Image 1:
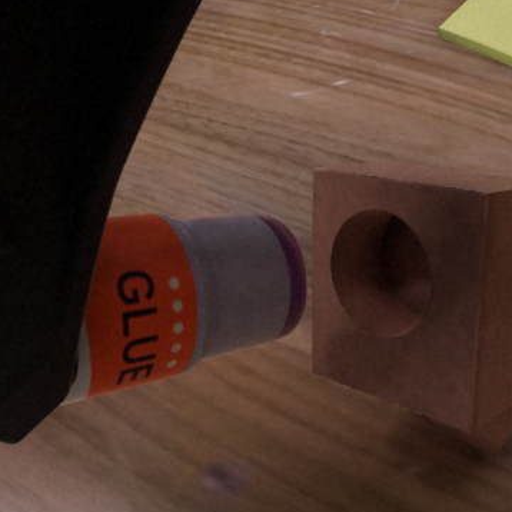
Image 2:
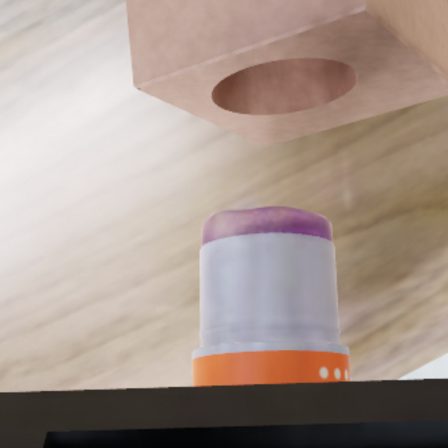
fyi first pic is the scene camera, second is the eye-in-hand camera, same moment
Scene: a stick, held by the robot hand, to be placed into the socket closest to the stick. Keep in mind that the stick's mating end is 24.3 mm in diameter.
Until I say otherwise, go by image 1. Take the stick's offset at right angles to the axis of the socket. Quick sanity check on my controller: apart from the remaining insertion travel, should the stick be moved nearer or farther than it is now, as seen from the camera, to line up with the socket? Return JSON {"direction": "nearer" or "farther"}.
{"direction": "nearer"}

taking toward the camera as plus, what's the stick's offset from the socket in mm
-3.7 mm

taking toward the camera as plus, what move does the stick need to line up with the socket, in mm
+3.7 mm

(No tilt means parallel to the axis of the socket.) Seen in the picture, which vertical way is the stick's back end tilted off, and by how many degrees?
Up, 4°

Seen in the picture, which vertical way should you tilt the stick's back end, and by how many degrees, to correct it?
Down, 4°

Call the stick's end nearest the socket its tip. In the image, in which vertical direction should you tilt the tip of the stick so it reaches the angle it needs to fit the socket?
Up

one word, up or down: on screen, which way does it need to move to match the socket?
down

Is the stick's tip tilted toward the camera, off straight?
Yes.
